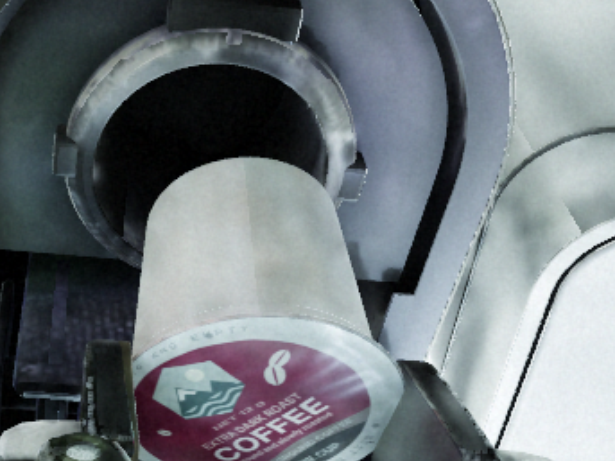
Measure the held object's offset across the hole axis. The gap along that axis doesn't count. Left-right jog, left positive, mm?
4.6 mm

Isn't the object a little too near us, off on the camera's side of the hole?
No

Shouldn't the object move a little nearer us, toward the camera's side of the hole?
Yes

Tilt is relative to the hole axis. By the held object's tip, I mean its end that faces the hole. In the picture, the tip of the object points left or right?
right

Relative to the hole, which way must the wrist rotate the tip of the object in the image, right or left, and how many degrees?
Left, 2.4 degrees

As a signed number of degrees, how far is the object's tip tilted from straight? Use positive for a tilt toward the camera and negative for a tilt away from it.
+9.4°

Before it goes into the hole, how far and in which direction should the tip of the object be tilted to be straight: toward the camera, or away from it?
9.4° away from the camera

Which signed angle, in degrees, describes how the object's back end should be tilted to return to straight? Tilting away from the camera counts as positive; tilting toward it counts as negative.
-9.4°
